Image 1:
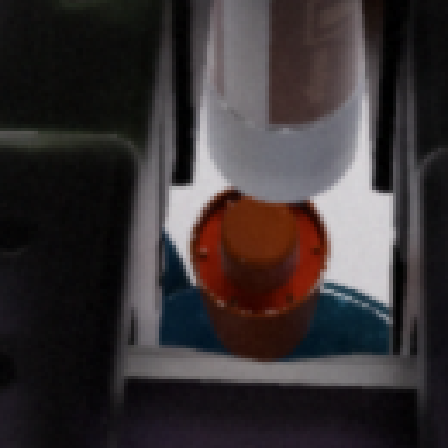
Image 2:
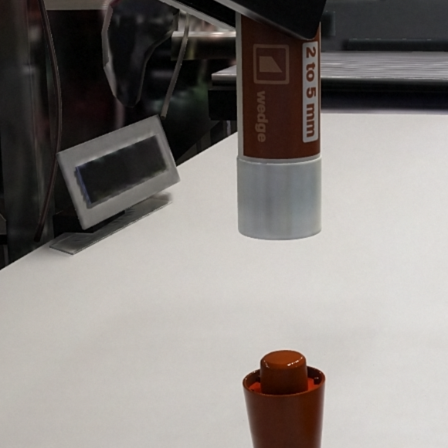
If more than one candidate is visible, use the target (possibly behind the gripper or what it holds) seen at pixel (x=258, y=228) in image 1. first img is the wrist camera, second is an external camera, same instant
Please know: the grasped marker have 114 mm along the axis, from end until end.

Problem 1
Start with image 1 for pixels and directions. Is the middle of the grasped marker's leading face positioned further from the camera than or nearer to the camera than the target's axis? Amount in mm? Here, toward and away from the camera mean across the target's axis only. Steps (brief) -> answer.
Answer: Image 1: bottom at [282, 132], target at [258, 228]
Image 2: bottom at [280, 230], target at [282, 356]
Let g be the gap along the axis, d the offset away from image 1's camera, and s the offset to the right in image 1
s ≈ 3.1 mm
In image 1 it looks 10.6 mm out along the axis: 0.41 g + 0.91 d - 0.01 s = 10.6
In image 2 it looks 27.3 mm out along the axis: 0.93 g + 0.25 d - 0.26 s = 27.3
Solving: g = 30.8 mm, d = -2.2 mm
Answer: Nearer, 2.2 mm
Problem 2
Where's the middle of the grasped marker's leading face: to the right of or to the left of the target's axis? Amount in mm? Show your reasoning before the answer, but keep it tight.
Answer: Bottom at [282, 132], target at [258, 228]
Gap along the axis ≈ 30.7 mm
Pushed straight on, it lands at [282, 244]
Its miss has a component of 23.4 px to the right
Scale that way ≈ 7.64 px/mm
Offset = 23.4 / 7.64 = 3.1 mm
Answer: Right, 3.1 mm
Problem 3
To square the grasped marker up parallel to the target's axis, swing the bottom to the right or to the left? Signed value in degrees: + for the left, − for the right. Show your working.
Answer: Bottom at [282, 132]
20 mm back along its center line: [285, 40]
If it were straight, that would be at [282, 44]
The difference has a component of 3.4 px to the right
At about 9.2 px/mm, that's 3.4 / 9.2 = 0.4 mm
Its top leans asin(0.4 / 20) = 1° that way, so its bottom points to the left
Answer: -1
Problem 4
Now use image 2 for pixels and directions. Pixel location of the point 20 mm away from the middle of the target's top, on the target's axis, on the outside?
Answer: [279, 272]
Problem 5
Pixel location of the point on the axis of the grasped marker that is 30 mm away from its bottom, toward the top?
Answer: [278, 92]
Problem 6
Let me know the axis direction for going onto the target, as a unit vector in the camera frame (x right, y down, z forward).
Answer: [0.02, 0.97, 0.25]
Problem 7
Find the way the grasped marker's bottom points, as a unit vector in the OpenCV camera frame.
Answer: [-0.01, 0.97, 0.24]
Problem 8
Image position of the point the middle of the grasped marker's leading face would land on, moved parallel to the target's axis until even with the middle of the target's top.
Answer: [285, 362]
